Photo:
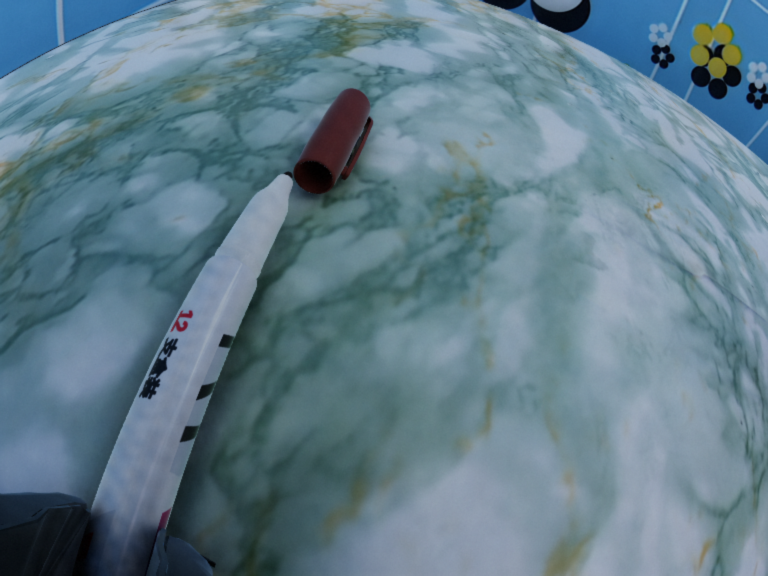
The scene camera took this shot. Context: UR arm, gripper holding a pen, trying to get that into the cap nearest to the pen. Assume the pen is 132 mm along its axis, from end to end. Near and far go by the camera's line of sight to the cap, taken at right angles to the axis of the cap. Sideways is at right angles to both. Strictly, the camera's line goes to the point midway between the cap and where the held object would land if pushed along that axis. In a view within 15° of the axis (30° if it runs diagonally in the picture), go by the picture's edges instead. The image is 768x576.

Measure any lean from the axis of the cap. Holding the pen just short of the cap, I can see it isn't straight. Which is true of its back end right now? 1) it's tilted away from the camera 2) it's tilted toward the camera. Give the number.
2

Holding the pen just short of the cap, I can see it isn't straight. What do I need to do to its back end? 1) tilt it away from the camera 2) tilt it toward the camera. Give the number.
1

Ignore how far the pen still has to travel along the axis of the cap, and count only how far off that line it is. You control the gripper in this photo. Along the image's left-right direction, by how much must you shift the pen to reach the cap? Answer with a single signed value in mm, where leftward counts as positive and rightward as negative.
-5.5 mm
